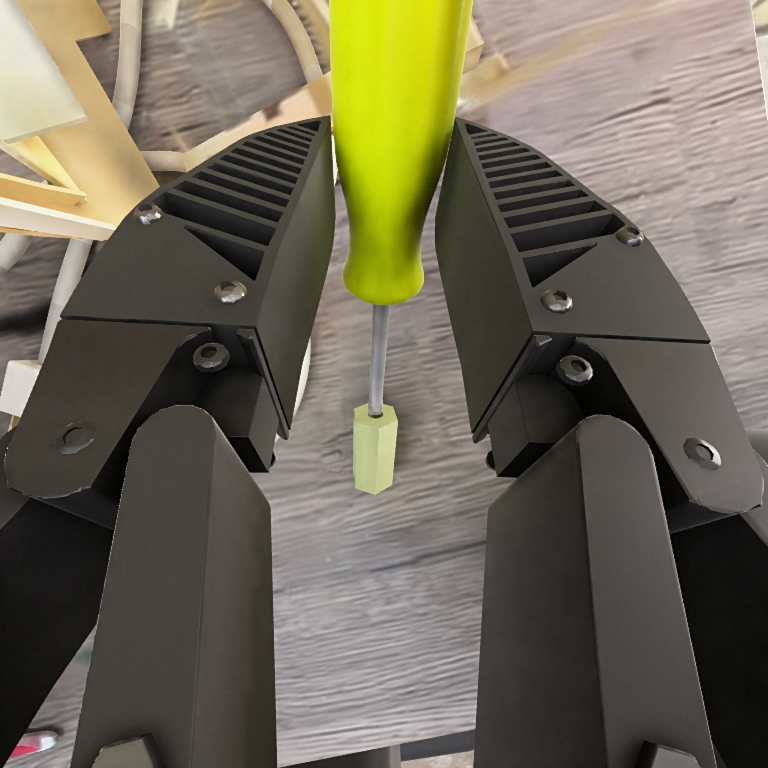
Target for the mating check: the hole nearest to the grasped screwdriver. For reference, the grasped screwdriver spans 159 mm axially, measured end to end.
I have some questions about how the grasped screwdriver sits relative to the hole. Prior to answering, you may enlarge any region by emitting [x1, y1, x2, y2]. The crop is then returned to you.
[320, 340, 420, 440]
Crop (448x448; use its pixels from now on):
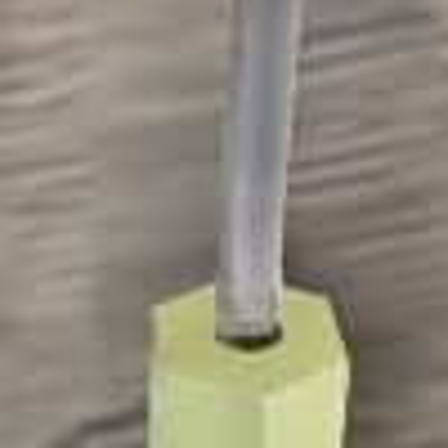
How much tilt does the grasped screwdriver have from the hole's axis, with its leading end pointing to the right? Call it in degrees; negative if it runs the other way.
-1
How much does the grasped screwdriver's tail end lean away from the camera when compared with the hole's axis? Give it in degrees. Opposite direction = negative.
-19
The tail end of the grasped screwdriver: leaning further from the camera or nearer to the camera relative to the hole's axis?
nearer
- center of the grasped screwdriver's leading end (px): (245, 332)
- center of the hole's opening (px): (248, 333)
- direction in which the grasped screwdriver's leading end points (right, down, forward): [-0.06, 0.63, 0.77]
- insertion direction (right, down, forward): [-0.05, 0.85, 0.52]
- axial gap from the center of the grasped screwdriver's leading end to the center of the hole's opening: 1.2 mm
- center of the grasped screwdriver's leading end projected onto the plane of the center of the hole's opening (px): (245, 342)
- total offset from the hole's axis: 1.6 mm
